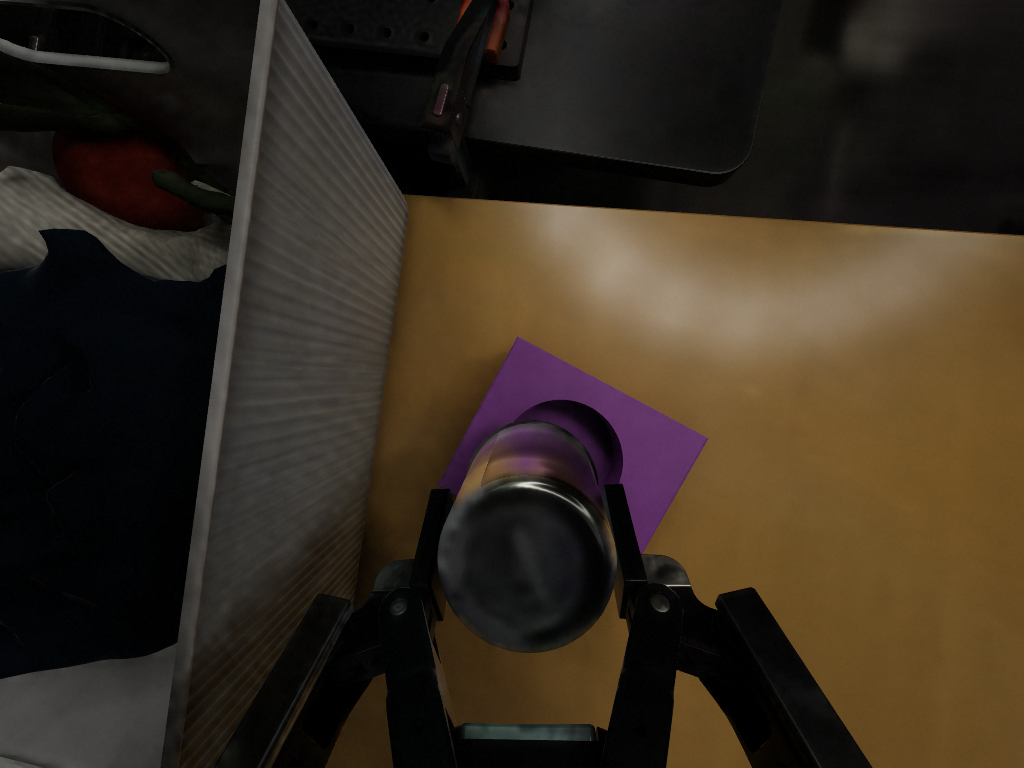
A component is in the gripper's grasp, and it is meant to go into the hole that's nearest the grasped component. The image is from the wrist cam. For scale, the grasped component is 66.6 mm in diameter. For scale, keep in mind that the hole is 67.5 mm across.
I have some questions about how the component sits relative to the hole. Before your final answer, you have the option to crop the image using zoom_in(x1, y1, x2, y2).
zoom_in(420, 340, 700, 620)
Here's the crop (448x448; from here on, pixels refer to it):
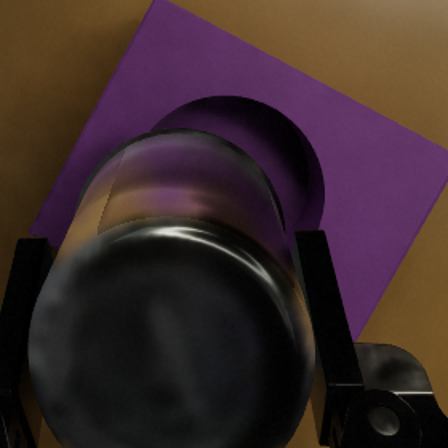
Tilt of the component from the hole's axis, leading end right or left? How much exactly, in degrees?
Left, 1°
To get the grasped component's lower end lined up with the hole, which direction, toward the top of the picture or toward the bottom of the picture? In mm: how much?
Up, 8.8 mm
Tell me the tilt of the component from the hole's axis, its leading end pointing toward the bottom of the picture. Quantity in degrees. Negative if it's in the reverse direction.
1
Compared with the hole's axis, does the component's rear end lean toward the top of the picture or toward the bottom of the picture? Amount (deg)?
Up, 1°
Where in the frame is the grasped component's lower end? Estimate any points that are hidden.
(178, 233)
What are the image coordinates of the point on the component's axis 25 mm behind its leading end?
(176, 255)
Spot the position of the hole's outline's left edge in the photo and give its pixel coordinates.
(128, 191)
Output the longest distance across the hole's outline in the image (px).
197 px
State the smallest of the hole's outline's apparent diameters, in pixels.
192 px
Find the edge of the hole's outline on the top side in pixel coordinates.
(225, 95)
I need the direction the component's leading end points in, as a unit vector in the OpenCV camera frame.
[0.06, 0.00, 1.00]
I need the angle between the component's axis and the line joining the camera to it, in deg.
14°
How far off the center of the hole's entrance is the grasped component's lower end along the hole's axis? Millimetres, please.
Hard to tell when looking along the axis: probably 11 to 35 mm. A look from the side would help.
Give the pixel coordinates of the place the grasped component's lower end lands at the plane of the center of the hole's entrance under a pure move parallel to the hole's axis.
(180, 217)
